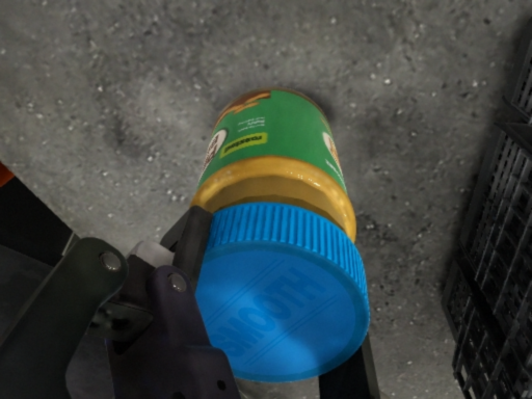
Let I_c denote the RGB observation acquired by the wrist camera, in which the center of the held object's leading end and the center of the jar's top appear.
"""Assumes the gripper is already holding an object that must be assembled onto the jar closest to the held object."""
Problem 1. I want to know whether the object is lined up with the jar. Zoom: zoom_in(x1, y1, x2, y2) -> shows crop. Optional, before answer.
zoom_in(180, 100, 460, 380)
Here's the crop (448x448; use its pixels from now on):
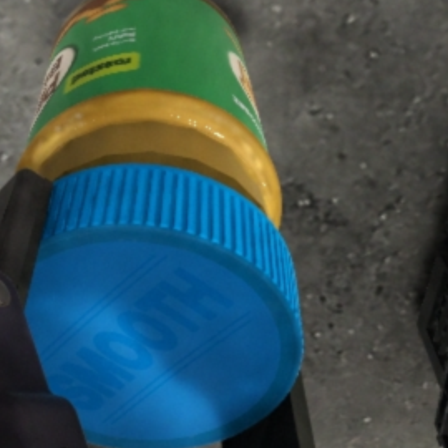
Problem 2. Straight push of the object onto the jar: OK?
Not yet. Swing the object's back end 4° right and 4° towards the camera, pivoting on its leading end. Then guide it straight on.
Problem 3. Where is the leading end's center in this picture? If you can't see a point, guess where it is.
(142, 285)
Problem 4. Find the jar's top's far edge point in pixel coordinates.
(143, 365)
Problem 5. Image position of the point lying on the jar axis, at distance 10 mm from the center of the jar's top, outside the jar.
(144, 294)
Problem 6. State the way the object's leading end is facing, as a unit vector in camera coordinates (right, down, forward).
[0.08, -0.56, 0.82]
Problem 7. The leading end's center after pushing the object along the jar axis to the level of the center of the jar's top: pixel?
(143, 266)
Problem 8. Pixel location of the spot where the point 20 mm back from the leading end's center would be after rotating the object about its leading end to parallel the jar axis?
(141, 345)
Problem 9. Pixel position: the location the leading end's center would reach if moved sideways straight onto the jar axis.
(144, 286)
